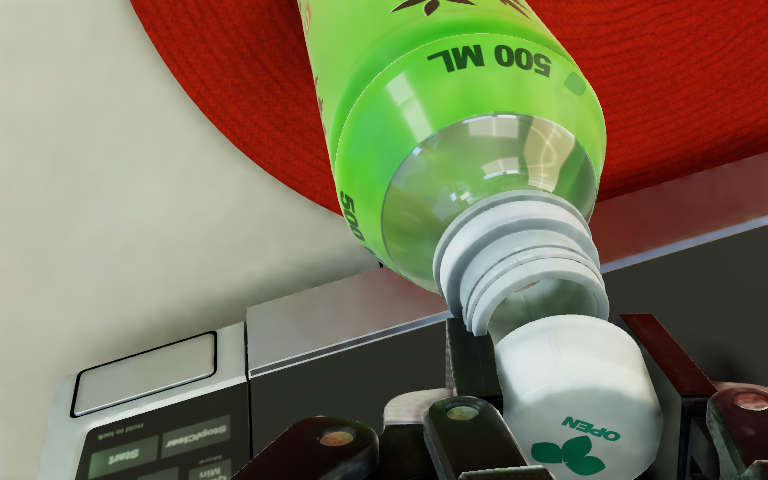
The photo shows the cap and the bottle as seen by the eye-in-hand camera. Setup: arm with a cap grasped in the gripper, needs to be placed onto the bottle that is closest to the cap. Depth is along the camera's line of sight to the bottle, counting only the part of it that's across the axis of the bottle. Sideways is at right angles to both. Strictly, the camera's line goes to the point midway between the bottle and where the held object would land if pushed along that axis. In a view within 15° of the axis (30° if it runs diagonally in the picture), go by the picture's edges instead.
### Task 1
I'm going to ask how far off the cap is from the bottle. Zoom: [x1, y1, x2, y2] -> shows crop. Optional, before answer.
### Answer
[420, 180, 720, 480]
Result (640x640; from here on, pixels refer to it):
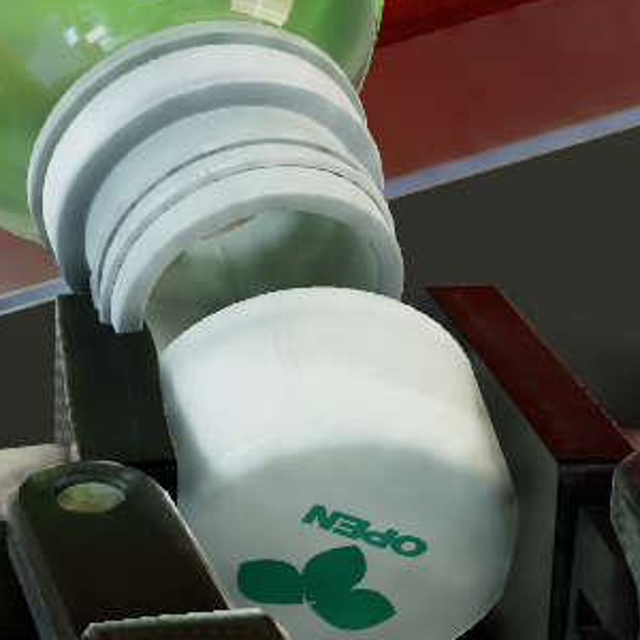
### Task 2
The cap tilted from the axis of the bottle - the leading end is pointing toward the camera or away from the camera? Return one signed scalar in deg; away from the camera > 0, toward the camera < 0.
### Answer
4
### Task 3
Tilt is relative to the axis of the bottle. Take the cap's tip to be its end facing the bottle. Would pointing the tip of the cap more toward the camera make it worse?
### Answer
No
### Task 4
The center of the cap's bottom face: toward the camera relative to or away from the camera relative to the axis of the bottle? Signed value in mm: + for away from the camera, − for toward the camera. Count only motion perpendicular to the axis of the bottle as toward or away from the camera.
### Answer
8
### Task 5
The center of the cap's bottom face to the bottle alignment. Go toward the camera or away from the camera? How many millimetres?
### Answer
8 mm toward
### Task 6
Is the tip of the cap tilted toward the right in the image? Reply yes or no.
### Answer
yes
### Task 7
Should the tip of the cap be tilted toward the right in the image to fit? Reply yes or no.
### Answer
no
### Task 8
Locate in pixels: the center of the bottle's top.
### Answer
[262, 309]
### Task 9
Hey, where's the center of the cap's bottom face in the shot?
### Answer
[299, 412]
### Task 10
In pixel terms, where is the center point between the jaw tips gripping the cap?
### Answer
[272, 388]
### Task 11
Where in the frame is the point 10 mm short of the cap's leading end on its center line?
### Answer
[320, 498]
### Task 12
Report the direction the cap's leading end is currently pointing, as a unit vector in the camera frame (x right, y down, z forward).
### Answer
[0.00, -0.58, 0.82]
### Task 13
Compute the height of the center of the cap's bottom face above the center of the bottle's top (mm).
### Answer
5
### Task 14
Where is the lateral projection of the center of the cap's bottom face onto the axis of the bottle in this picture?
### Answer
[280, 349]
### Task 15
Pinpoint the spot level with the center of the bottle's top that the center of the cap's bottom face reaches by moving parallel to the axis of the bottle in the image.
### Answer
[281, 372]
